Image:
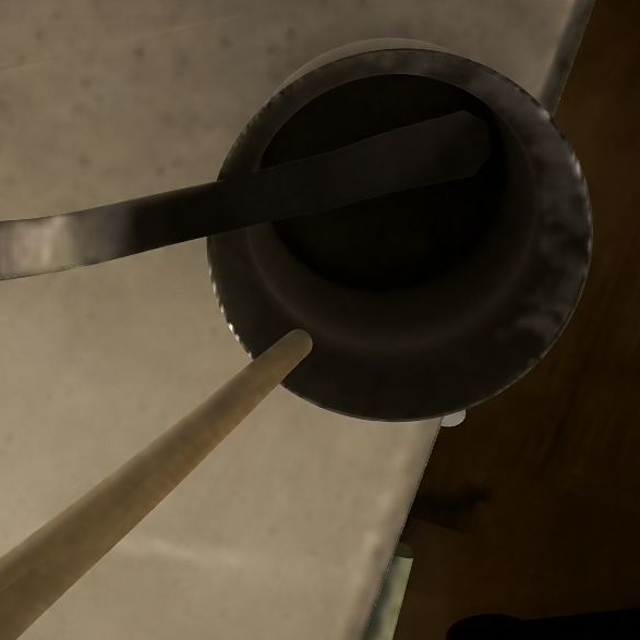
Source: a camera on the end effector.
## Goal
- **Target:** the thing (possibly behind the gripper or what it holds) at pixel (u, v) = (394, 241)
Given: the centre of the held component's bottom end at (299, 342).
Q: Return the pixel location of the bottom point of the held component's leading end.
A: (298, 356)

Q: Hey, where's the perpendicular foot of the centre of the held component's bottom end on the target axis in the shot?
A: (397, 257)

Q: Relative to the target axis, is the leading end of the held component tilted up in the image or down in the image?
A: down

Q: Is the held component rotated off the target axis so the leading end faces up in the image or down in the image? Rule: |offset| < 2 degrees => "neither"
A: down

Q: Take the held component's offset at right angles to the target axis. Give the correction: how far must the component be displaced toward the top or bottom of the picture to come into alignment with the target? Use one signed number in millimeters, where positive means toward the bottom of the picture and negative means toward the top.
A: -18.1 mm
